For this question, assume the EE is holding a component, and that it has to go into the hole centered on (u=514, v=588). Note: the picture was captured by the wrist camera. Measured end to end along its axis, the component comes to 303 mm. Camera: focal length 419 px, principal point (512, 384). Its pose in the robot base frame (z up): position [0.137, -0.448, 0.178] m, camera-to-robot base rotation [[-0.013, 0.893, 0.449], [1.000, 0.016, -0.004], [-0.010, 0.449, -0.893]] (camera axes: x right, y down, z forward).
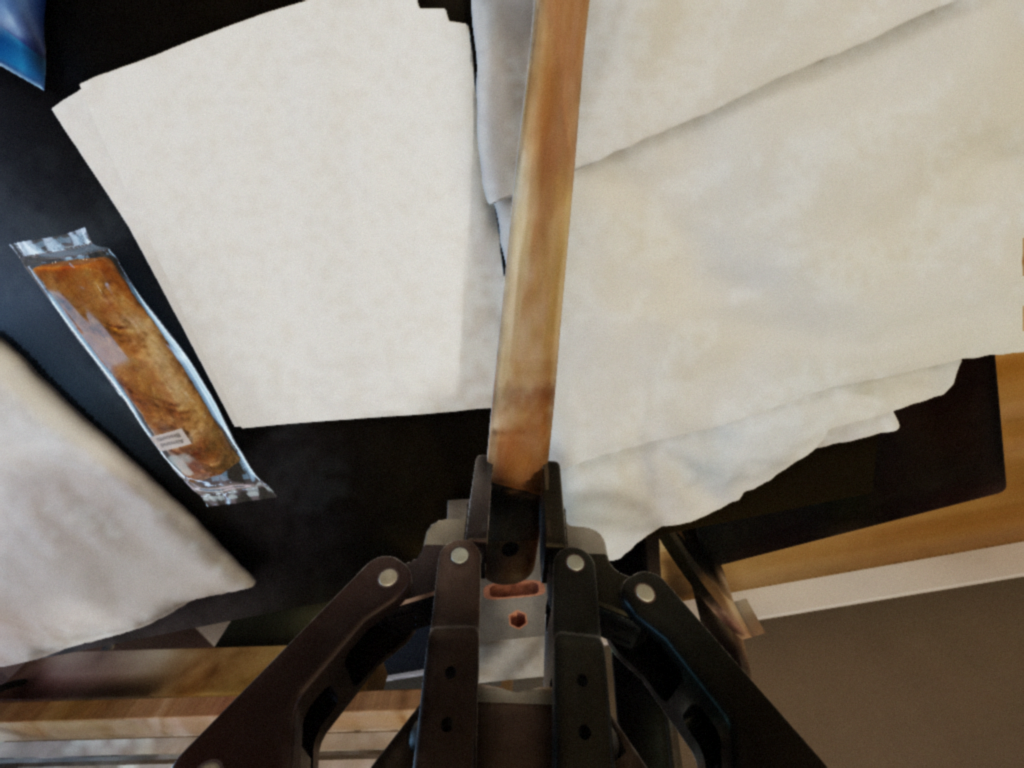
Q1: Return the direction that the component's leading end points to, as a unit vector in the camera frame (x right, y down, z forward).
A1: [-0.07, 0.91, 0.41]
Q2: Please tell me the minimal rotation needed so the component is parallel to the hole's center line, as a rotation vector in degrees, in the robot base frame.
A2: [0, 2, 3]
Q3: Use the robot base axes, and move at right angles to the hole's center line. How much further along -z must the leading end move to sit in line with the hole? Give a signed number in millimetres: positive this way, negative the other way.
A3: 13.2
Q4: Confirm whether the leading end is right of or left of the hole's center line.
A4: Left
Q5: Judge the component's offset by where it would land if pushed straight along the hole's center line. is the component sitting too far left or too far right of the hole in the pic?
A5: too far left
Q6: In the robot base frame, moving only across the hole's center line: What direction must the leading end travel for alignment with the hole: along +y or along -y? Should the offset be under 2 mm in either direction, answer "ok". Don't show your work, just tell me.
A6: +y
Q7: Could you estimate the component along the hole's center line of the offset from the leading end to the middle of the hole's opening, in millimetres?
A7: 24.2 mm
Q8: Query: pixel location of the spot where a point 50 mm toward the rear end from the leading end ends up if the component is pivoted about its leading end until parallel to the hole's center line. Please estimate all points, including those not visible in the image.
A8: (507, 487)
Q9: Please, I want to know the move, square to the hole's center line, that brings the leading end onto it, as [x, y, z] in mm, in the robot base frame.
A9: [0.0, 3.7, -13.2]
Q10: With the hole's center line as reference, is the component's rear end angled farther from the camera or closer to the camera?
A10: Farther
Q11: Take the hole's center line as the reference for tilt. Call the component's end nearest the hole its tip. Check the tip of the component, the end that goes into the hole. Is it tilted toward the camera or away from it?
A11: Toward the camera
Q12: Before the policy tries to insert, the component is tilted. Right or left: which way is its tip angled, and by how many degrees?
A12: Left, 3 degrees
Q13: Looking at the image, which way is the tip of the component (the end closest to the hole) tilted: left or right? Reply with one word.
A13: left
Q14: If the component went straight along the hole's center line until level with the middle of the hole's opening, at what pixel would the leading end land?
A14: (506, 614)
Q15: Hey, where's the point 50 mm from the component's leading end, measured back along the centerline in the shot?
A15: (514, 484)
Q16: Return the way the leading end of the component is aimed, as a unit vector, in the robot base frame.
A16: [1.00, -0.05, 0.04]
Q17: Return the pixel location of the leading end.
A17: (506, 578)
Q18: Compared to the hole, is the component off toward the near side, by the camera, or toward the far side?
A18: Toward the near side, 13.2 mm.
